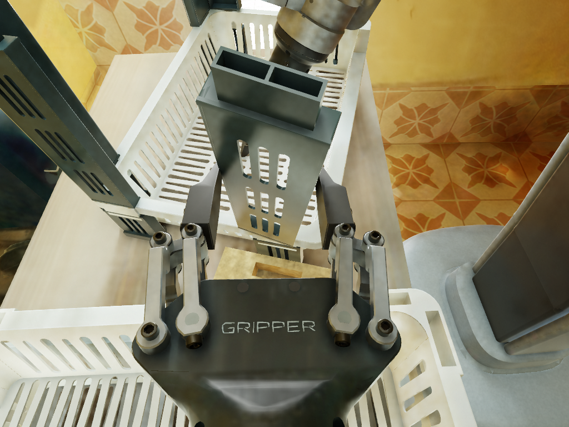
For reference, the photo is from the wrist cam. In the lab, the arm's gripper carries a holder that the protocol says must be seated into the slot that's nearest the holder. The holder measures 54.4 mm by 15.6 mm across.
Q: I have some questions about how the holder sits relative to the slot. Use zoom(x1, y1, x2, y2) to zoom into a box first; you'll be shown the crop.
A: zoom(140, 80, 420, 360)
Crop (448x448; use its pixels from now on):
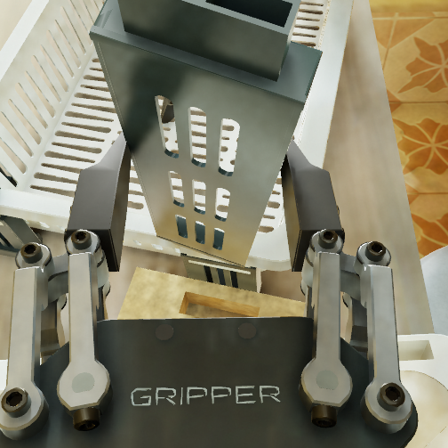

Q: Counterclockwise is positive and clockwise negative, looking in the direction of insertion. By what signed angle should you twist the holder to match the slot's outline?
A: +5°

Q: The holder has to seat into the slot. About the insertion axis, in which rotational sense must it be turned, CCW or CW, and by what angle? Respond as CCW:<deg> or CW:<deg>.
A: CCW:5

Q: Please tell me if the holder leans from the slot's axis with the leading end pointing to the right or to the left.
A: Left

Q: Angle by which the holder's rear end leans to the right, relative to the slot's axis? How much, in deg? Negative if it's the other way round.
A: 3

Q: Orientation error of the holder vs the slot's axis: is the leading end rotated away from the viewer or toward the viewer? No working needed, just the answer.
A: Away

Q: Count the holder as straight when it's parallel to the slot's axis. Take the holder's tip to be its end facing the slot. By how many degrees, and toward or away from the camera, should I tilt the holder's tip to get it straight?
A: 16 degrees, toward the camera.

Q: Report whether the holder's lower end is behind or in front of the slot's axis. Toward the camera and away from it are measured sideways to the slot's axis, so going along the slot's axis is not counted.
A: Behind

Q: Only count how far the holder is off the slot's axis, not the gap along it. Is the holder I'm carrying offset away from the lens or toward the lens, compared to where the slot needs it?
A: It's offset away from the lens.
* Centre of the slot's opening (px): (219, 310)
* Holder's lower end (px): (204, 247)
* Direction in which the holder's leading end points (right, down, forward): [-0.05, 0.29, 0.96]
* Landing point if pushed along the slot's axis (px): (213, 292)
